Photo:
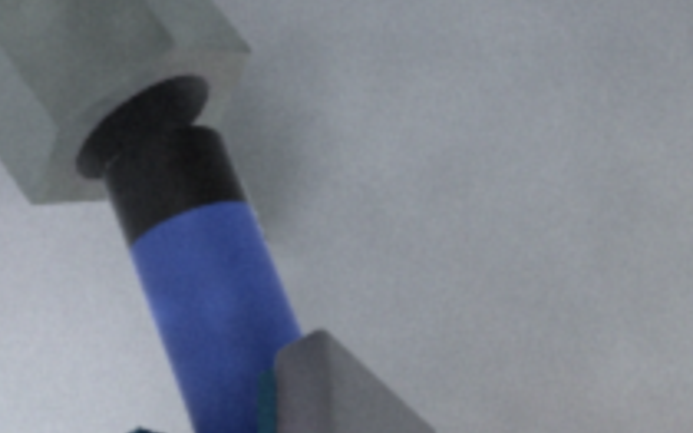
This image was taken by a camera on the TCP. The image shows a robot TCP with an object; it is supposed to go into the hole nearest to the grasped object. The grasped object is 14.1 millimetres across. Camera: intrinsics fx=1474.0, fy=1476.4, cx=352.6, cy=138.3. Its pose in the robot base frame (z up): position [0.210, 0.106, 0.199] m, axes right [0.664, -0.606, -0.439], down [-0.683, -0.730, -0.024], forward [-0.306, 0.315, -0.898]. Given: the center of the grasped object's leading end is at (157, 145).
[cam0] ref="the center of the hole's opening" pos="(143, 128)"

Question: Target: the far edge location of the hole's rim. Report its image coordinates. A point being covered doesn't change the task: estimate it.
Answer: (161, 152)

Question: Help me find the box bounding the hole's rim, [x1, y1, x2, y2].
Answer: [76, 74, 209, 179]

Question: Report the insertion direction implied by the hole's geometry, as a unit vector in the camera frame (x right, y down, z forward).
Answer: [-0.59, -0.75, 0.31]

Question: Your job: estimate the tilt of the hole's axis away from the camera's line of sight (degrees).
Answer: 67

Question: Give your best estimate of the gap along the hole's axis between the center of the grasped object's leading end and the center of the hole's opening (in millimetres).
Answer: 3.8

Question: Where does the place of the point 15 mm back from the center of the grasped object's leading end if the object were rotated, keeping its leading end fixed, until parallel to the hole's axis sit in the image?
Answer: (235, 251)

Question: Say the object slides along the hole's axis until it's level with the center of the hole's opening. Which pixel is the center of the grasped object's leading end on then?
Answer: (138, 119)

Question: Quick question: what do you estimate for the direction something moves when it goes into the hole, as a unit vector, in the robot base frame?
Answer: [0.02, 1.00, 0.00]

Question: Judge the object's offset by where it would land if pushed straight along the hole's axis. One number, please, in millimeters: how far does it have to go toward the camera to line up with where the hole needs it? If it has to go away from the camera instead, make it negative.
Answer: -2.8 mm

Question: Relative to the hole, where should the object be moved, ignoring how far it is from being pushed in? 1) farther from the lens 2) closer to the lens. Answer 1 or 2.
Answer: 1

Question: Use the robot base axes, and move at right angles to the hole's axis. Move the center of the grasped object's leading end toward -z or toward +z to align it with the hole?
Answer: -z

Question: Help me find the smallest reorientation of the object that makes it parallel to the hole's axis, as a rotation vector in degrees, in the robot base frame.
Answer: [6, 0, 12]

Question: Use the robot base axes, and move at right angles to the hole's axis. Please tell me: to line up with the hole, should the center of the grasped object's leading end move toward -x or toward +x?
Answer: -x

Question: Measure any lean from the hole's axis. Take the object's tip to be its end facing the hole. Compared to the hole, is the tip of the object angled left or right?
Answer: Right.
